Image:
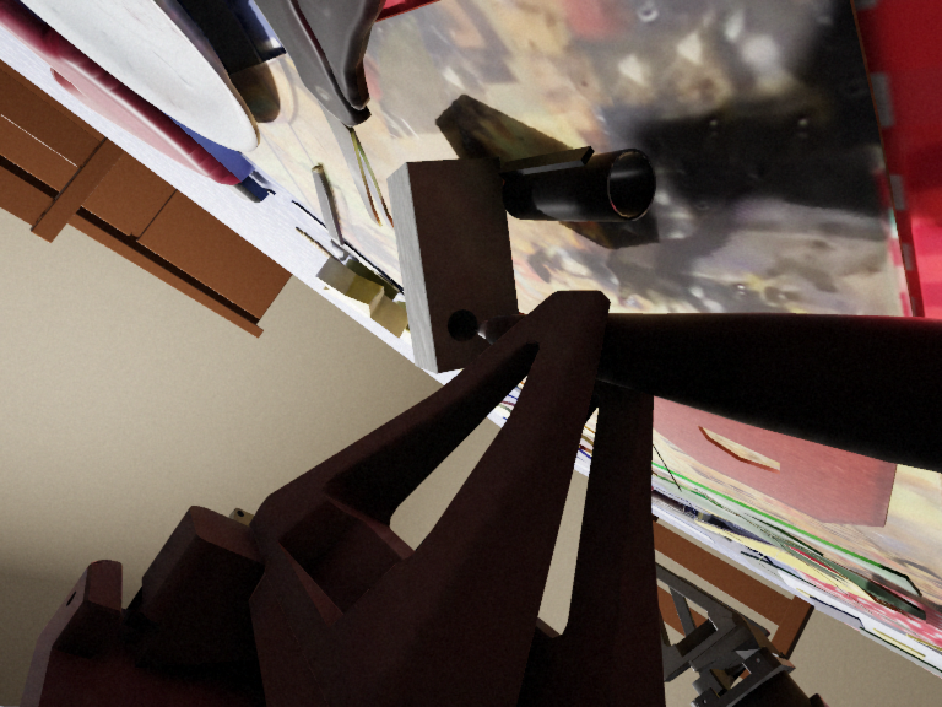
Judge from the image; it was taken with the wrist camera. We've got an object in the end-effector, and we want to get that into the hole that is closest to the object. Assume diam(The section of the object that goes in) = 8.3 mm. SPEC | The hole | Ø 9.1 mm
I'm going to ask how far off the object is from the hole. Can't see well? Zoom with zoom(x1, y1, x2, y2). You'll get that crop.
zoom(420, 260, 550, 390)
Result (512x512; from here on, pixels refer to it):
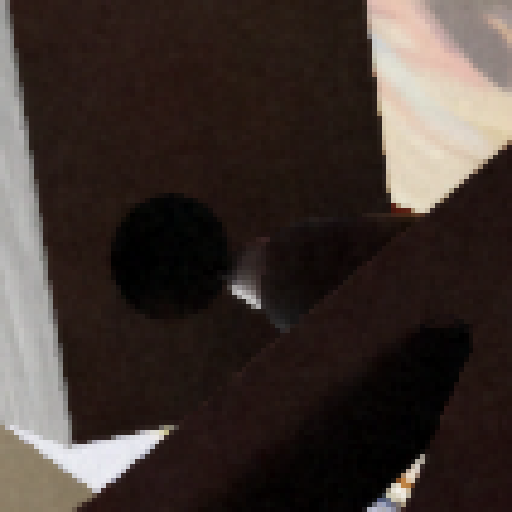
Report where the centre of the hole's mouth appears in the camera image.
[171, 257]
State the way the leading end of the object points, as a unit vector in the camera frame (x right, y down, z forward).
[-0.49, -0.11, 0.87]
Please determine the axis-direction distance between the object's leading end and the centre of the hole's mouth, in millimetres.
2 mm
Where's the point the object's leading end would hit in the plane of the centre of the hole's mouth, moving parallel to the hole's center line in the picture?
[208, 264]
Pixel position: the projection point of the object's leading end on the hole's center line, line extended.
[182, 259]
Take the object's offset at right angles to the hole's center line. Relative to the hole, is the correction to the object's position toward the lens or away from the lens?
Toward the lens
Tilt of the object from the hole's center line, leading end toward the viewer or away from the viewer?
toward
